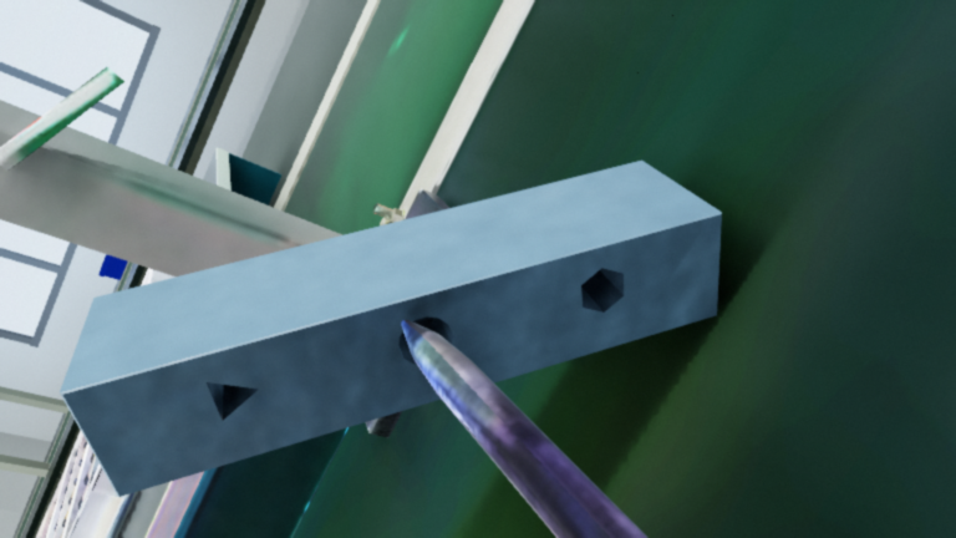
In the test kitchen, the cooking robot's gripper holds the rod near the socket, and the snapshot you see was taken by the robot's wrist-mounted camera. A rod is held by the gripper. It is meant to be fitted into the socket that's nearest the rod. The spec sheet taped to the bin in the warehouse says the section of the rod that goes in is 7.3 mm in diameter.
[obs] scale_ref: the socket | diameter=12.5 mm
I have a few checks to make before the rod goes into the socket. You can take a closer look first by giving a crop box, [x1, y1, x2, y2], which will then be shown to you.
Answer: [300, 220, 500, 420]
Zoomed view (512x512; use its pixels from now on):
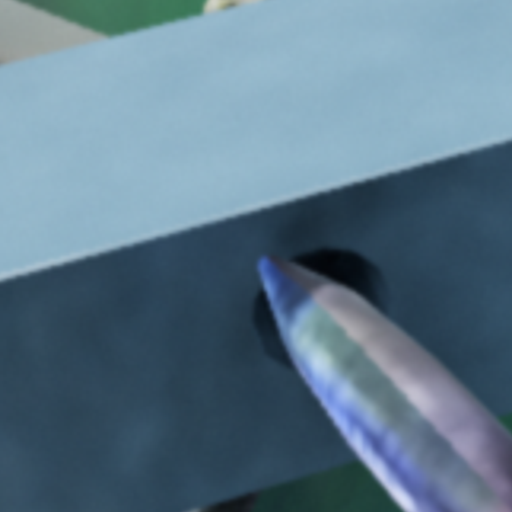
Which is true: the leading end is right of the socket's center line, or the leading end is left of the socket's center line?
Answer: left
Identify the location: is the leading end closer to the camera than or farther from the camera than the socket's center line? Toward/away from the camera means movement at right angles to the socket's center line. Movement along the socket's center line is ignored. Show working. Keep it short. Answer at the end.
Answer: Leading end at (269, 264), socket at (321, 310)
Gap along the axis ≈ 2.4 mm
Pushed straight in, it lands at (263, 249)
Its miss has a component of 78.6 px closer to the camera
Scale that way ≈ 9.73 px/mm
Offset = 78.6 / 9.73 = 8.1 mm
So: closer
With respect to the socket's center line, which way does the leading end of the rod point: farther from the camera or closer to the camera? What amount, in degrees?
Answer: farther, 3 deg
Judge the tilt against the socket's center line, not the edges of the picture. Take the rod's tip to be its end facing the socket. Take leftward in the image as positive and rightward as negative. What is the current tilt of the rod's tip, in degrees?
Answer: 11°
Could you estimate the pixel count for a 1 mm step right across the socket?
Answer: 11.6
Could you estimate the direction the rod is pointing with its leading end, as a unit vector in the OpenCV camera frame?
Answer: [-0.45, -0.33, 0.83]
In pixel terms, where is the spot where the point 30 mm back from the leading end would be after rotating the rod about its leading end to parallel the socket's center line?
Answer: (357, 490)
